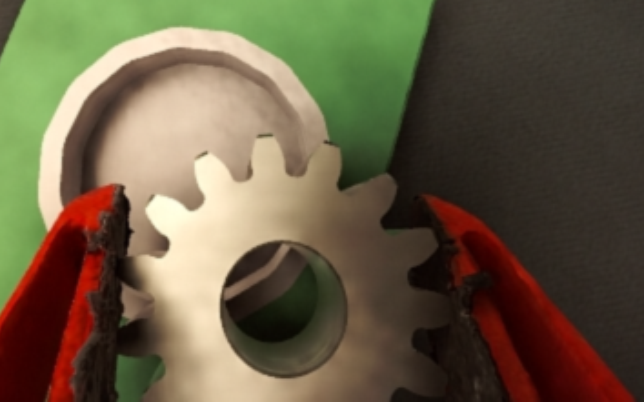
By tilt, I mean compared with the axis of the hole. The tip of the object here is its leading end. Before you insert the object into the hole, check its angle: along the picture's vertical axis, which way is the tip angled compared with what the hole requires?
Down
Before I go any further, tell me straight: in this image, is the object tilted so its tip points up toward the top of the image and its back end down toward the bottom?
No
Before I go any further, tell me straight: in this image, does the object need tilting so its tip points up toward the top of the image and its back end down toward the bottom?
Yes
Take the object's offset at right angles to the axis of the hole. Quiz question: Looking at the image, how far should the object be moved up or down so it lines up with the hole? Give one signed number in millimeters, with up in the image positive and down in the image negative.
+18.8 mm
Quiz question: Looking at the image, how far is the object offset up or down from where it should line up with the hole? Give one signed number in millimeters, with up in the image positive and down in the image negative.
-18.8 mm
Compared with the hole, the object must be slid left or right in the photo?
Left
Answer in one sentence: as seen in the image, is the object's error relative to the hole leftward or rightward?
Its error is rightward.
